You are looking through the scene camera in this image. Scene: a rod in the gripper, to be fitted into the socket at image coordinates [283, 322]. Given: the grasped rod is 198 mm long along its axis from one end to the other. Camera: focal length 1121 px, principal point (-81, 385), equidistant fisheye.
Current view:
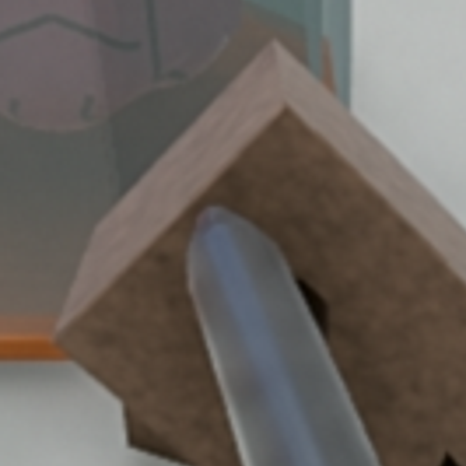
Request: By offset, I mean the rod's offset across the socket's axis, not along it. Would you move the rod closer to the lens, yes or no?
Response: No

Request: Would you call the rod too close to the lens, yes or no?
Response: Yes

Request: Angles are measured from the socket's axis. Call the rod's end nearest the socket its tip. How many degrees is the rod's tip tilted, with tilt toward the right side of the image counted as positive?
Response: -12°

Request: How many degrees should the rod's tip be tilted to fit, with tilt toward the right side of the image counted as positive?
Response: 12°

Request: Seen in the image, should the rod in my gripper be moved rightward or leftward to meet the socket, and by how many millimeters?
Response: Rightward, 5 mm

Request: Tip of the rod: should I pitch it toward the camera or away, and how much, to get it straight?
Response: Away, 8°

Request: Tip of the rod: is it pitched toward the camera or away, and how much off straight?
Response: Toward, 8°
